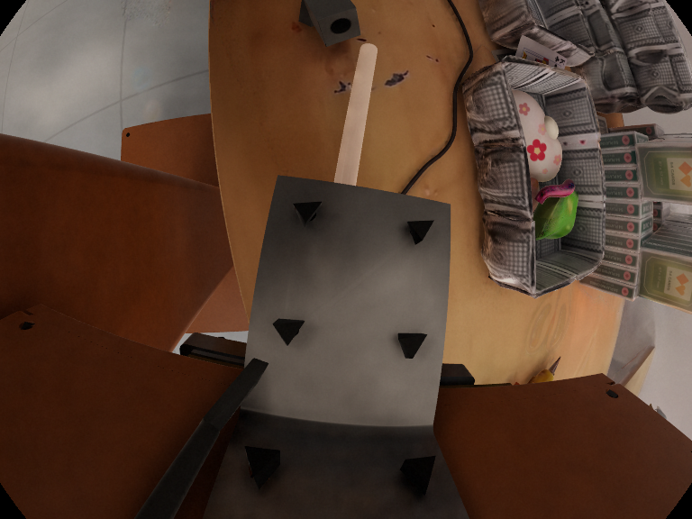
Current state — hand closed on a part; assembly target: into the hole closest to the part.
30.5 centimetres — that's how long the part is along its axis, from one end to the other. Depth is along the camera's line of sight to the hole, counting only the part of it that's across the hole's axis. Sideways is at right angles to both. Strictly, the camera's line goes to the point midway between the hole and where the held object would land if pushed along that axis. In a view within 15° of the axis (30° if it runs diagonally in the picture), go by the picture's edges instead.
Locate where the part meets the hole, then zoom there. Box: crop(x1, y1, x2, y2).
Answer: crop(300, 0, 430, 130)
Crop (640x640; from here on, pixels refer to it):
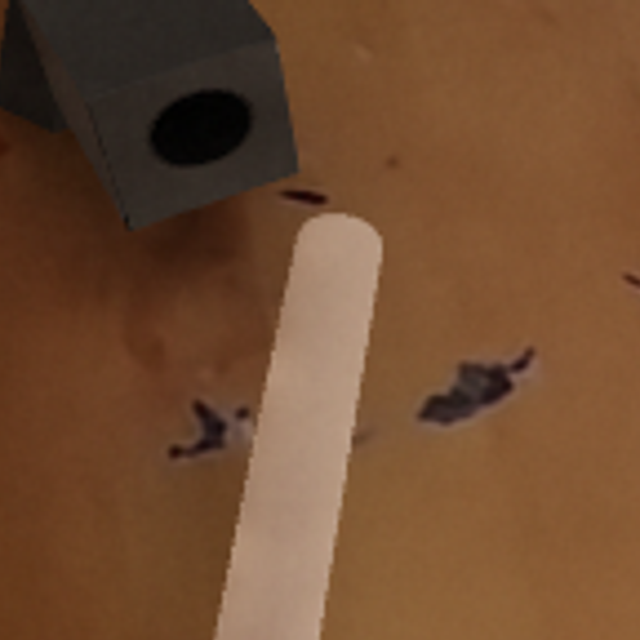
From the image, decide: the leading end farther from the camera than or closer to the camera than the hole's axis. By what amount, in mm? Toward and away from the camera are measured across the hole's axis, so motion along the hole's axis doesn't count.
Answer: 3.5 mm farther
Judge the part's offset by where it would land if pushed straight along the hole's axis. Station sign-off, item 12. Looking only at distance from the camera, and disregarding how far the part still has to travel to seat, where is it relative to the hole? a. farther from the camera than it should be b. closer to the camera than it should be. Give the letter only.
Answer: a
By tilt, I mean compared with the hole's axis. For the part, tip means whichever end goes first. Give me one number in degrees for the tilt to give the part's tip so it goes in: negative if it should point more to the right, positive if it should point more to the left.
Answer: +25.5°
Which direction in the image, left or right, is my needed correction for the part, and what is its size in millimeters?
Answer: Left, 7.2 mm
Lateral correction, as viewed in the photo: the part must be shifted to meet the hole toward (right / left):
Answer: Left
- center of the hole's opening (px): (201, 128)
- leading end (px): (339, 242)
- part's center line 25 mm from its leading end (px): (320, 376)
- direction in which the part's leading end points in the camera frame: [0.13, -0.99, 0.07]
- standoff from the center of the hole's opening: 29.4 mm
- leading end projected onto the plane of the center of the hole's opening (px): (256, 118)
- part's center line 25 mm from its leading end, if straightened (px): (420, 371)
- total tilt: 27.8°
